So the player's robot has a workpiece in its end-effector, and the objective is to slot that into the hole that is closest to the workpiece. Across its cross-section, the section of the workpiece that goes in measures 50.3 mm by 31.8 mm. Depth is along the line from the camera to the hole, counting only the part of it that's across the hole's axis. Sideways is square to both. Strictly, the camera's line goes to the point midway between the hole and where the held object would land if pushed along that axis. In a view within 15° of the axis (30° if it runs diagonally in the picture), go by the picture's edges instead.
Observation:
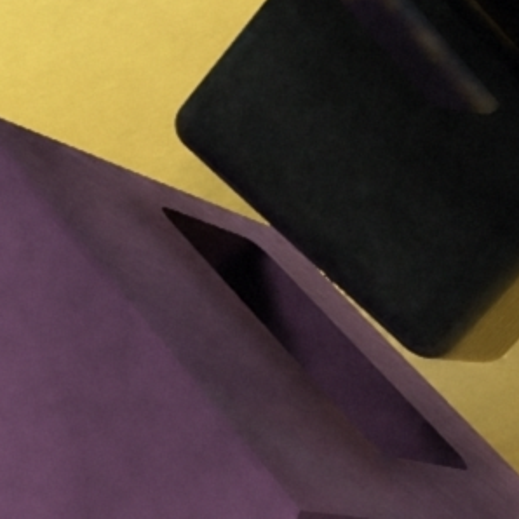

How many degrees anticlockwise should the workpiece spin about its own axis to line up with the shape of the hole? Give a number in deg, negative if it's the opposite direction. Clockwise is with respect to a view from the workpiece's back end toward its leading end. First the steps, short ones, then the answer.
Across its leading end, its midline runs from (205, 144) to (450, 369)
Matched to the hole, that would run from (215, 147) to (441, 367)
So it's rolled about 8° anticlockwise
Final answer: -8
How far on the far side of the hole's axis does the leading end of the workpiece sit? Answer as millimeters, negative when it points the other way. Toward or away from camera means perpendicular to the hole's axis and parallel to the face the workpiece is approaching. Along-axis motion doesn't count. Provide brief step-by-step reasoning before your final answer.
Leading end at (318, 248), hole at (309, 332)
Gap along the axis ≈ 13.3 mm
Pushed straight in, it lands at (259, 315)
Its miss has a component of 19.9 px nearer to the camera
Scale that way ≈ 1.54 px/mm
Offset = 19.9 / 1.54 = 12.9 mm
Final answer: -12.9
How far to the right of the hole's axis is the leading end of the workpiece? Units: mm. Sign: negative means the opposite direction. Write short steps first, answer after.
Leading end at (318, 248), hole at (309, 332)
Gap along the axis ≈ 13.3 mm
Pushed straight in, it lands at (259, 315)
Its miss has a component of 48.8 px to the left
Scale that way ≈ 7.08 px/mm
Offset = 48.8 / 7.08 = 6.9 mm
Final answer: -6.9
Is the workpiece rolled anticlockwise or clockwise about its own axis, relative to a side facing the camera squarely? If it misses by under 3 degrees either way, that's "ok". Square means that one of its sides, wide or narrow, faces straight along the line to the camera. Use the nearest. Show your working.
Across its leading end, its midline runs from (205, 144) to (450, 369)
Square to the camera, that would run from (188, 141) to (459, 363)
So it's rolled about 19° clockwise
Final answer: clockwise
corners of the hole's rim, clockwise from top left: (152, 201), (256, 241), (477, 472), (380, 454)
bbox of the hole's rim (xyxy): [152, 201, 477, 472]
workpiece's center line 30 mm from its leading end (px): (456, 87)
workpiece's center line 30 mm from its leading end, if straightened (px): (459, 89)
